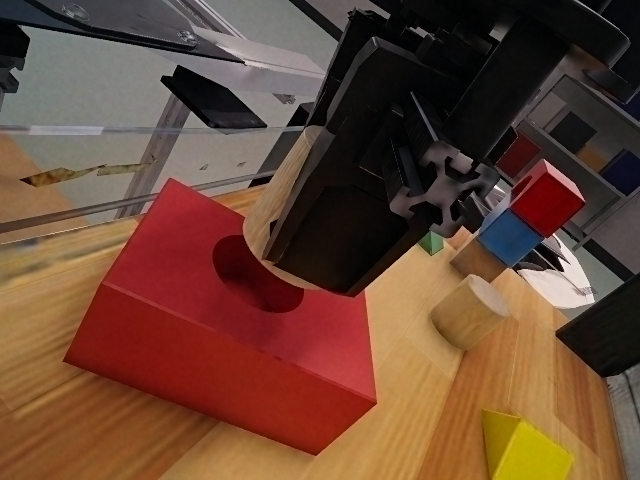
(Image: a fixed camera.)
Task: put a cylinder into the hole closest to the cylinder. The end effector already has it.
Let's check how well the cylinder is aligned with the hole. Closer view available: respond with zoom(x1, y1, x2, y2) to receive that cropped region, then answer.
zoom(130, 180, 370, 420)
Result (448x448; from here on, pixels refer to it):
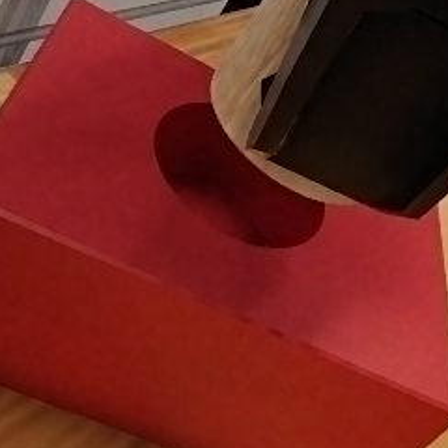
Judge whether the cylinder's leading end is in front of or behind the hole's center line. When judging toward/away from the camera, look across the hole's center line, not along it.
in front
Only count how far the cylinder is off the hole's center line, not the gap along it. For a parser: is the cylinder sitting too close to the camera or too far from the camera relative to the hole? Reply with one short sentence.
It is too close to the camera.
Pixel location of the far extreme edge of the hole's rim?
(274, 130)
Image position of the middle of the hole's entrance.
(243, 171)
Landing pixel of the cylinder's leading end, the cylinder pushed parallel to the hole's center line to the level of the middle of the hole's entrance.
(237, 210)
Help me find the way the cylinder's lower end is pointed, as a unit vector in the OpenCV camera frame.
[-0.55, 0.69, 0.46]
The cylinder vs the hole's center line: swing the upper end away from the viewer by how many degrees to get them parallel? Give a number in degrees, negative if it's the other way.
-0.6
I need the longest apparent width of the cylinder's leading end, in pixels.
201
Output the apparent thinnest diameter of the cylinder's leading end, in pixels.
104
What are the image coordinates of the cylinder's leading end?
(298, 129)
